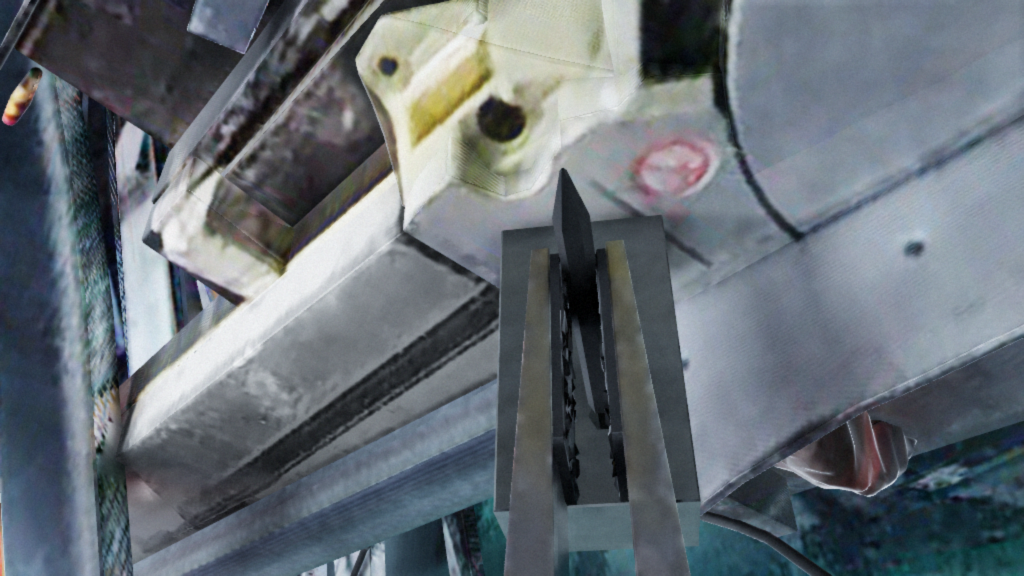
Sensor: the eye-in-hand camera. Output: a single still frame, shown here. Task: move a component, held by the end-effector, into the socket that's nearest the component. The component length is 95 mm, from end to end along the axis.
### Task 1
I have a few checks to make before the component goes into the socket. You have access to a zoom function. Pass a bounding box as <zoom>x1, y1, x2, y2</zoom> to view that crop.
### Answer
<zoom>550, 350, 660, 460</zoom>
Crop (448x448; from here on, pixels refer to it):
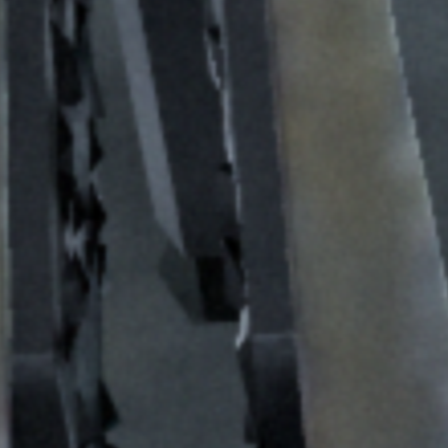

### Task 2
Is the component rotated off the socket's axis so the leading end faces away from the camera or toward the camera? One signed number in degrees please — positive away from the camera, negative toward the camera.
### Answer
+1.1

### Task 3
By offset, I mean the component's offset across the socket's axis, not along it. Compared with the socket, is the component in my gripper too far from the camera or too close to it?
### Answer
It's too far from the camera.

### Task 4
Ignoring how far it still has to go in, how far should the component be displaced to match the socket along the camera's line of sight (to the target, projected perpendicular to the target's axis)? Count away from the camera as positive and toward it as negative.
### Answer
-3.4 mm

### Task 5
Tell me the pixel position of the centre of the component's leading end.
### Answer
(211, 216)

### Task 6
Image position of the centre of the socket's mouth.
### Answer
(226, 263)

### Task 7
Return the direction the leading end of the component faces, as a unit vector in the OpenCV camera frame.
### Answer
[0.17, 0.58, 0.79]

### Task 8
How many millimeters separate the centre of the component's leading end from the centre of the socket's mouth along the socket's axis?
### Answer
0.9 mm

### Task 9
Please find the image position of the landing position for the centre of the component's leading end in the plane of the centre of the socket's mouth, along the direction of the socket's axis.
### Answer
(212, 222)

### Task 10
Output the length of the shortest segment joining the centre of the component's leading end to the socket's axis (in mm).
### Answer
3.4 mm

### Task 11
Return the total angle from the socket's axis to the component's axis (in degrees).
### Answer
1.1°
